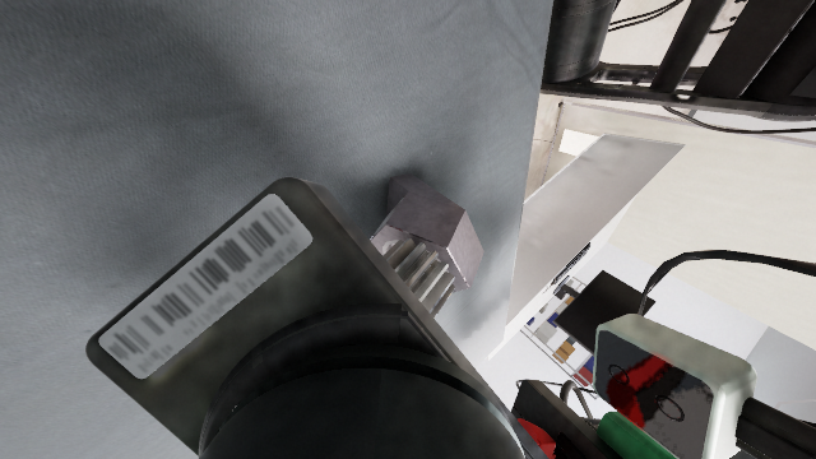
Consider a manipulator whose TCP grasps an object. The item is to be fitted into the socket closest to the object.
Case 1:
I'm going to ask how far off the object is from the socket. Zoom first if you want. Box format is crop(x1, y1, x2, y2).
crop(330, 150, 530, 350)
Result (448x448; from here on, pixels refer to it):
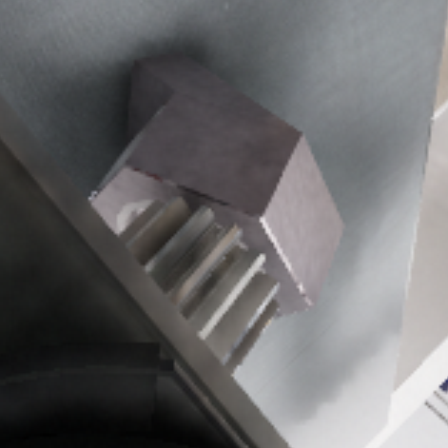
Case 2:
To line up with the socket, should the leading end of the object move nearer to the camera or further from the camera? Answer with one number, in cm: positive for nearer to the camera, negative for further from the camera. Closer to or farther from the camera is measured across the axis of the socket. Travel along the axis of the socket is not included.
-1.86
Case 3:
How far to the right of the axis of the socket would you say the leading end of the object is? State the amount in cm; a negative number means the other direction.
0.51
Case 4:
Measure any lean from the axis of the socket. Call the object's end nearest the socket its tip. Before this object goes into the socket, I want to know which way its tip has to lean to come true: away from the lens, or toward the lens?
Toward the lens
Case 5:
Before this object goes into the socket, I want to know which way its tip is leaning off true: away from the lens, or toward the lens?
Away from the lens
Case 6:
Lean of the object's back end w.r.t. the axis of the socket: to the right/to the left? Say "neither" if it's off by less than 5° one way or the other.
Left
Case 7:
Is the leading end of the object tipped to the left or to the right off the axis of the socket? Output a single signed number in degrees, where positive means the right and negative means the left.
11
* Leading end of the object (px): [207, 261]
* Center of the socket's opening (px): [189, 257]
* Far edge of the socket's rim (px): [175, 284]
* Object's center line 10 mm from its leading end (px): [185, 288]
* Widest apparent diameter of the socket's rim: 149 px
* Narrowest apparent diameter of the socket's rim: 67 px
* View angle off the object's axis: 60°
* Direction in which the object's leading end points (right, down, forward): [0.60, -0.57, 0.56]
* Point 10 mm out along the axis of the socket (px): [173, 284]
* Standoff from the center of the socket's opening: 0.79 cm
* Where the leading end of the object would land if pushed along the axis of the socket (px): [219, 238]
